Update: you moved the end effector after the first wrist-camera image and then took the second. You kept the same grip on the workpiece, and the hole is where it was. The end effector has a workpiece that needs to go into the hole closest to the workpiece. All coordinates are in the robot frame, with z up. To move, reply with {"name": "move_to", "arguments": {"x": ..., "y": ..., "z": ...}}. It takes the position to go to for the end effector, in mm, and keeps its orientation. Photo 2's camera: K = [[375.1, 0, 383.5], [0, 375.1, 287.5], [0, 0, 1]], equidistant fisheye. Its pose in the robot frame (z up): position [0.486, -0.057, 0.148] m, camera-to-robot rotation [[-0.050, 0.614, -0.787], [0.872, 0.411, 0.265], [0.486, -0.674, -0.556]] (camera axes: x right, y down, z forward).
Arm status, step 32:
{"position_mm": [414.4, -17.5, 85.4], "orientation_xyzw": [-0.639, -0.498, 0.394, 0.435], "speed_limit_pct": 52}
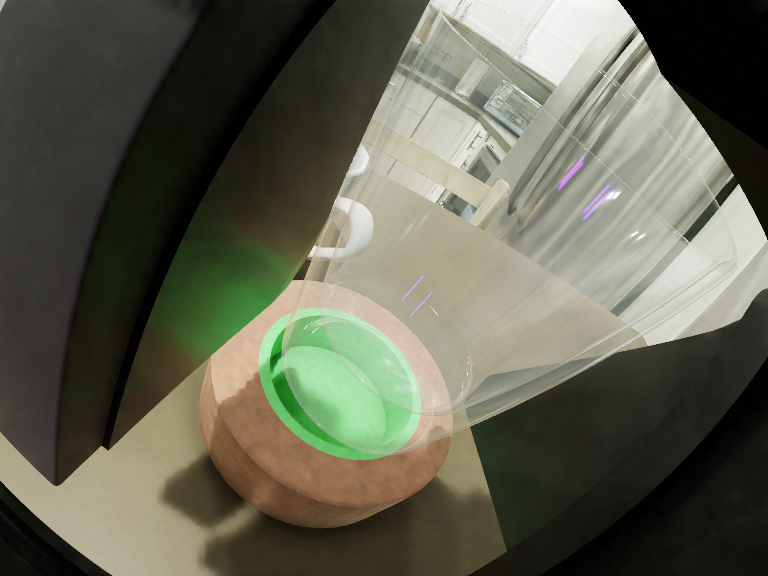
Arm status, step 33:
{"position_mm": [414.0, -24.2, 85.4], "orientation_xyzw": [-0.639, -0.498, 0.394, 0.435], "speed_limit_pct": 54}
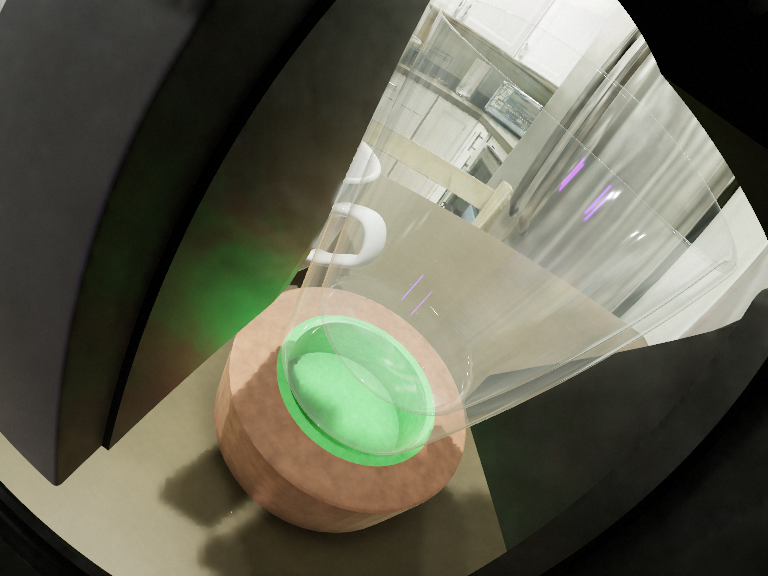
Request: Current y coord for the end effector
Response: -24.2
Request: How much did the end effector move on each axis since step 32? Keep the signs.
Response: [-0.4, -6.7, 0.0]
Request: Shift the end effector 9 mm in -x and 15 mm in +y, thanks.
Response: {"name": "move_to", "arguments": {"x": 405.0, "y": -9.2, "z": 85.4}}
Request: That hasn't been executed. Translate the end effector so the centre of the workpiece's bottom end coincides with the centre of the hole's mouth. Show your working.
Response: Now at [414.0, -24.2, 85.4]
Move by [-19.4, 11.5, -27.3]
x: 414.0 - 19.4 = 394.6
y: -24.2 + 11.5 = -12.7
z: 85.4 - 27.3 = 58.1
=> {"name": "move_to", "arguments": {"x": 394.6, "y": -12.7, "z": 58.1}}
